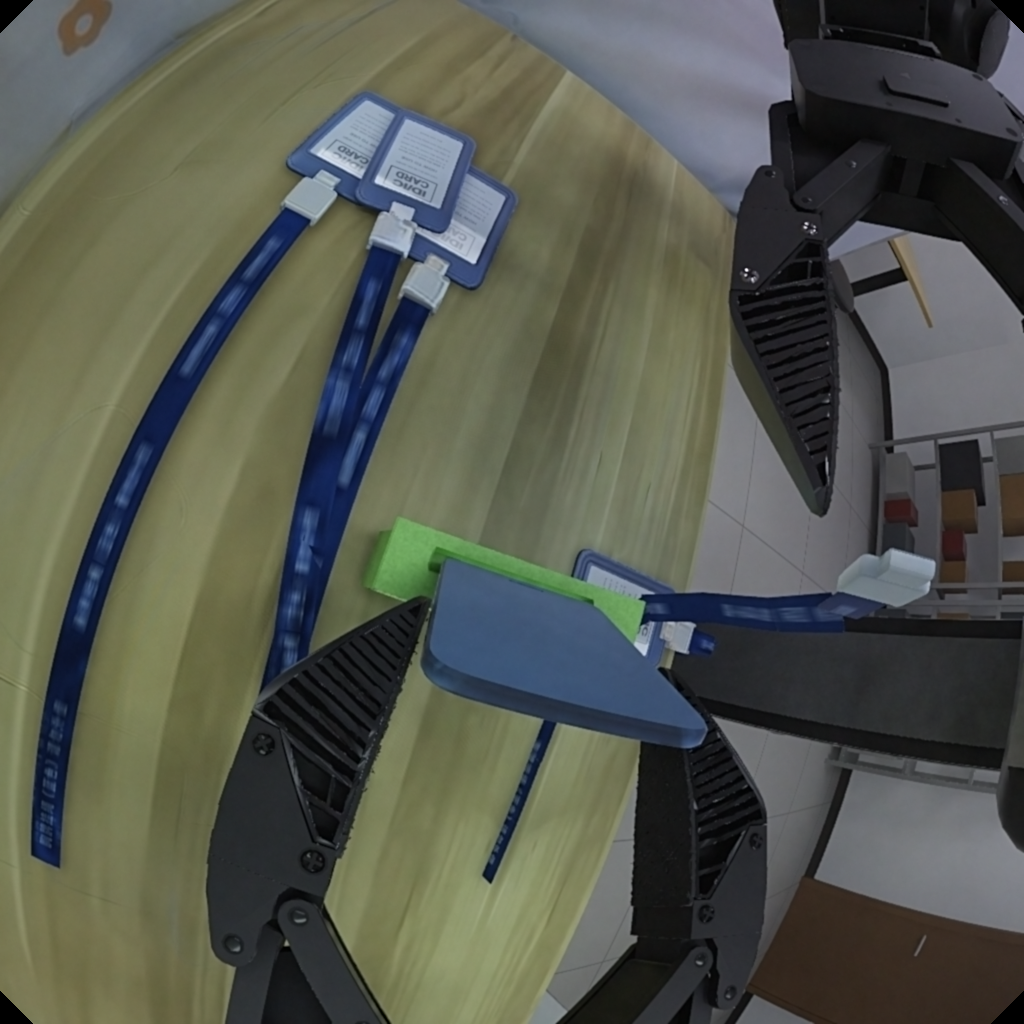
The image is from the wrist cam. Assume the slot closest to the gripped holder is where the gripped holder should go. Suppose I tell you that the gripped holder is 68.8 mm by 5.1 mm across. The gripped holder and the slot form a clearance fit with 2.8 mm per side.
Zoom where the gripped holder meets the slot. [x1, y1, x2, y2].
[360, 350, 790, 780]
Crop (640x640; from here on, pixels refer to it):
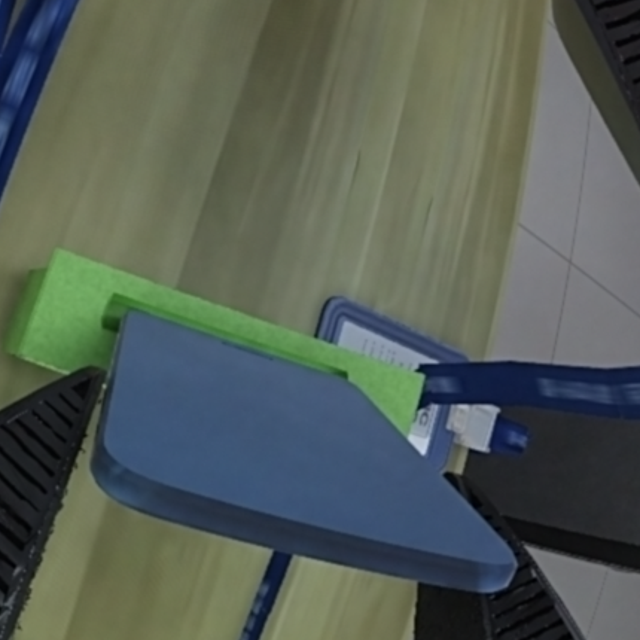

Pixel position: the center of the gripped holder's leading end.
(240, 352)

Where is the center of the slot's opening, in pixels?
(228, 351)

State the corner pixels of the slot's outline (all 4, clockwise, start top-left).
(110, 290), (350, 372), (340, 406), (98, 326)

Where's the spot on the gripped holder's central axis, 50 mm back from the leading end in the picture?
(267, 409)

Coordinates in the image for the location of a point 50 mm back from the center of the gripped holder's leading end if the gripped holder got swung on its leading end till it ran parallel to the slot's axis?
(293, 340)

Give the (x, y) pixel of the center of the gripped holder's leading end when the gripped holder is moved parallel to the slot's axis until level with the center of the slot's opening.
(237, 353)

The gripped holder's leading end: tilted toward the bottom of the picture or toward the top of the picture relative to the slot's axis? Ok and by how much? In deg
up, 17°

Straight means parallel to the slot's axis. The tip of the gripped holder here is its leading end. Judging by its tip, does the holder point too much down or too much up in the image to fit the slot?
up

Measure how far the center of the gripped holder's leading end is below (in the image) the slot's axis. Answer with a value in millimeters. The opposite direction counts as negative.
0.4
